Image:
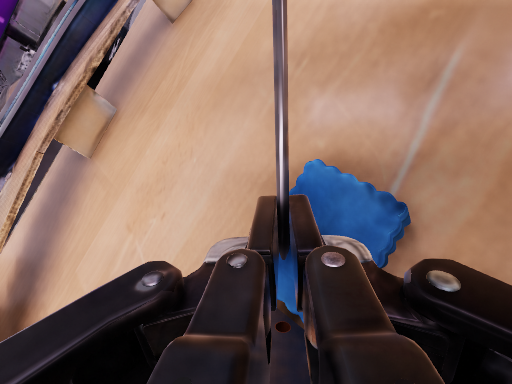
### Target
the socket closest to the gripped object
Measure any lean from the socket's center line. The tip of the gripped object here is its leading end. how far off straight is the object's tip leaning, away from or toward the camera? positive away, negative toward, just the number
+5°
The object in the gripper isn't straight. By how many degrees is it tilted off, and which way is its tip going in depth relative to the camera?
5°, tip away from the camera
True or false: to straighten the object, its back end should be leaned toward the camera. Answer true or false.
false
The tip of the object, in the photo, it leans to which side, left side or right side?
right
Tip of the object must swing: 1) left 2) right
1
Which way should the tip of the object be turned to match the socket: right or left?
Left
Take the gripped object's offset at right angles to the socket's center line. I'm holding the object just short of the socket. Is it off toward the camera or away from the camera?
It's off toward the camera.
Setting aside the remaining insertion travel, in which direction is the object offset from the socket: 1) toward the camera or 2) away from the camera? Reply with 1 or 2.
1
